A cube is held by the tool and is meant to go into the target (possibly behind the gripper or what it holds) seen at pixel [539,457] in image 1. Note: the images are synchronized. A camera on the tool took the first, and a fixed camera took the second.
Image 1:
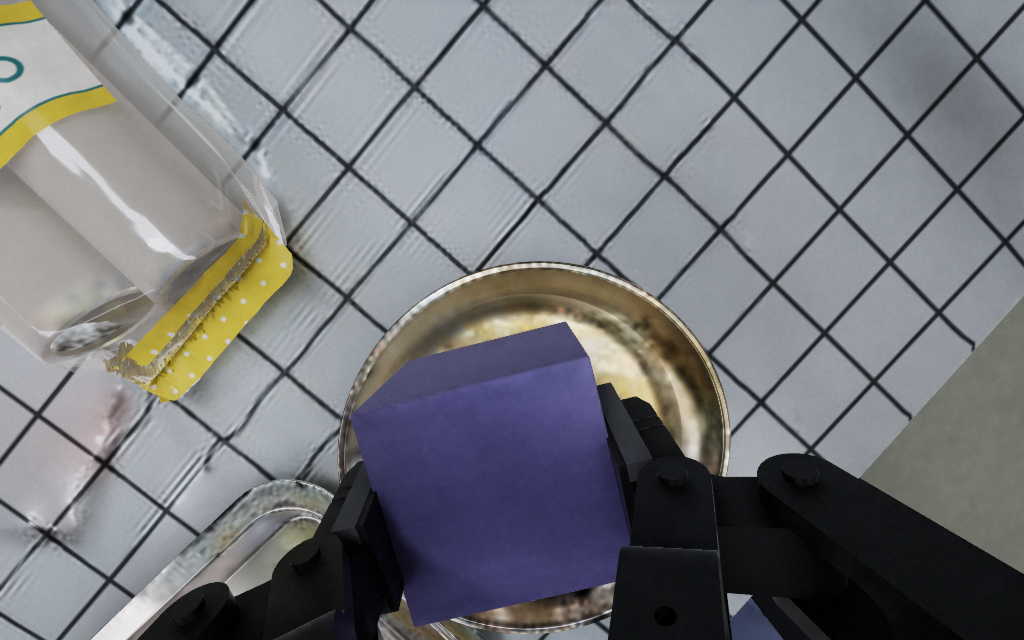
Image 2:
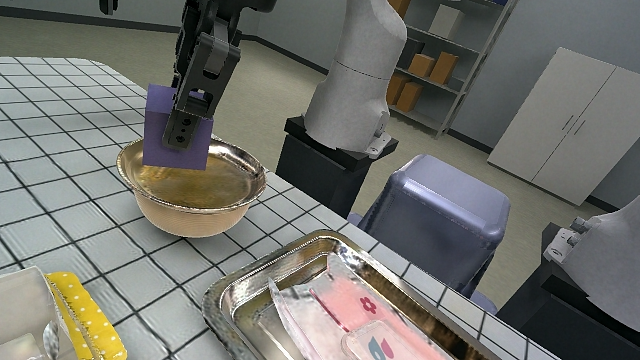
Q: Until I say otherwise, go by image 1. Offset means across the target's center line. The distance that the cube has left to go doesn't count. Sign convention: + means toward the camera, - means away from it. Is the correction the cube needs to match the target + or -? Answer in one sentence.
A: The correction is -.
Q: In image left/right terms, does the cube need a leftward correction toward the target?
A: No
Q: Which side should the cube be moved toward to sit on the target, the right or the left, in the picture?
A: right
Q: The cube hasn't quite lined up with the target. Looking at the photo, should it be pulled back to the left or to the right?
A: It should be pulled back to the right.
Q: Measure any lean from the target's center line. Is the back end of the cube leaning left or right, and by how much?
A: Left, 3.3°
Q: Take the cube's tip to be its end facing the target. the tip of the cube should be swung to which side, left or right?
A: left
